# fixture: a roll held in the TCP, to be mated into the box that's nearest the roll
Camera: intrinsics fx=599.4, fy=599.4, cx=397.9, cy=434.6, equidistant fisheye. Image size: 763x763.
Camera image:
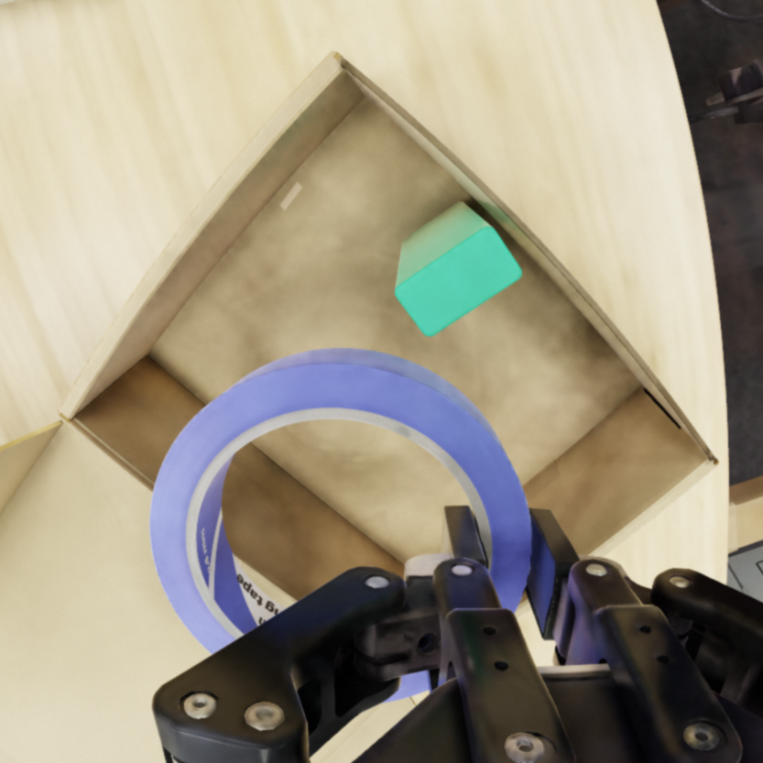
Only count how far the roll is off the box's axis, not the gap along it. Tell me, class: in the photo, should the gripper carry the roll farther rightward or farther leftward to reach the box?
It should carry it farther rightward.

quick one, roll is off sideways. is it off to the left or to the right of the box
to the left

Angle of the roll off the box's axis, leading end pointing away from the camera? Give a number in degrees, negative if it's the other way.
9

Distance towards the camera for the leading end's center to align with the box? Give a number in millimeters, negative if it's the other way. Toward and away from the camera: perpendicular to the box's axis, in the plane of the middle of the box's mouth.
21

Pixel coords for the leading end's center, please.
(344, 519)

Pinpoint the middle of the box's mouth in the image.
(384, 437)

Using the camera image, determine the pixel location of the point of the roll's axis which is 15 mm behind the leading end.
(340, 542)

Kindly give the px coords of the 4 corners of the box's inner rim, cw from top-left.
(346, 63), (711, 454), (411, 678), (66, 421)

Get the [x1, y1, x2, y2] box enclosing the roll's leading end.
[180, 348, 515, 655]

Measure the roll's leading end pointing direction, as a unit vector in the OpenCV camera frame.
[0.00, -0.29, 0.96]

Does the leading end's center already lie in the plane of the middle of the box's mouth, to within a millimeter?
No

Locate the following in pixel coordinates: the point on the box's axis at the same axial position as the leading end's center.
(381, 464)

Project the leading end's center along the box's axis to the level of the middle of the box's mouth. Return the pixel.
(350, 491)

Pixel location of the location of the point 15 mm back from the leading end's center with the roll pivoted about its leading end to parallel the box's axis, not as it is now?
(339, 550)

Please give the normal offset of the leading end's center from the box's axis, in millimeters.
22
